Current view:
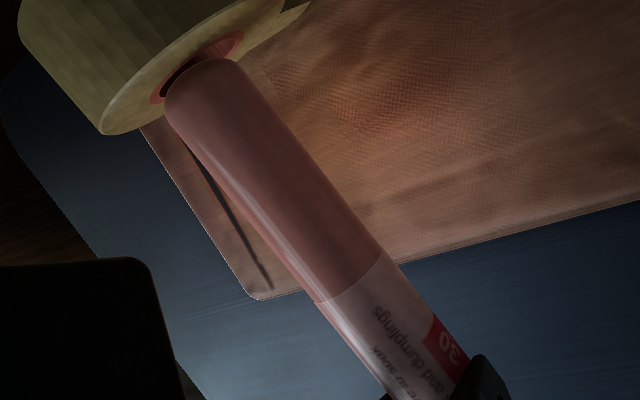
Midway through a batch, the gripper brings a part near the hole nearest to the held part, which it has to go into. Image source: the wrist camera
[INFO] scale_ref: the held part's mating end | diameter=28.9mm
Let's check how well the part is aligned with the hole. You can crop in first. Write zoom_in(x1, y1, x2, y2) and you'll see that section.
zoom_in(40, 0, 430, 390)
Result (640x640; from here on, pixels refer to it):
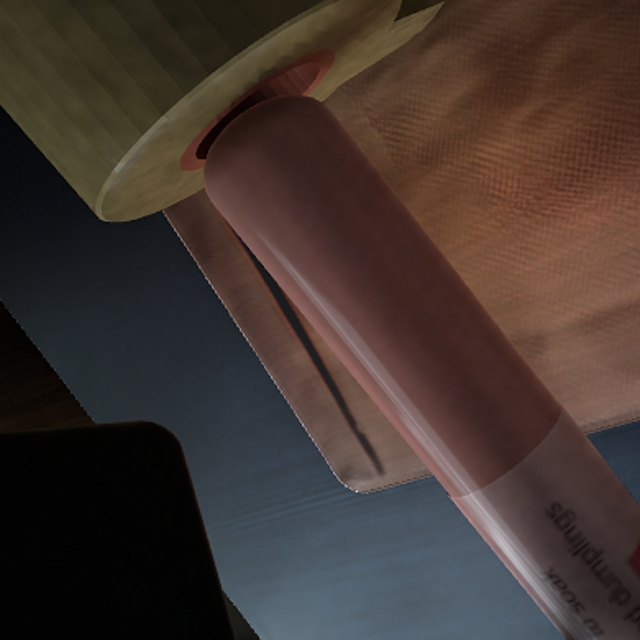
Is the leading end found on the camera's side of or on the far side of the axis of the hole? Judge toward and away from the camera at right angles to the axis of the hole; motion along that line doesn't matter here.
Camera's side
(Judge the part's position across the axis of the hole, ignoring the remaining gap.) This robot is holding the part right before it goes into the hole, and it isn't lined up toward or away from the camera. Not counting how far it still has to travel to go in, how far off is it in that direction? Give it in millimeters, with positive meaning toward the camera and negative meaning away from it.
+7.6 mm
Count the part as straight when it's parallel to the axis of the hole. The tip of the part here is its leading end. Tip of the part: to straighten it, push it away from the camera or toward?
Toward
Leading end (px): (244,121)
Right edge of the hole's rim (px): (320,65)
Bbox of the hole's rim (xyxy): [195, 62, 320, 159]
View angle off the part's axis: 73°
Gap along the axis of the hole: 1.2 mm
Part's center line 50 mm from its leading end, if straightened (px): (404,323)
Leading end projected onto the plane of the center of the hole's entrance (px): (239,115)
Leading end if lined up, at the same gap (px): (263,117)
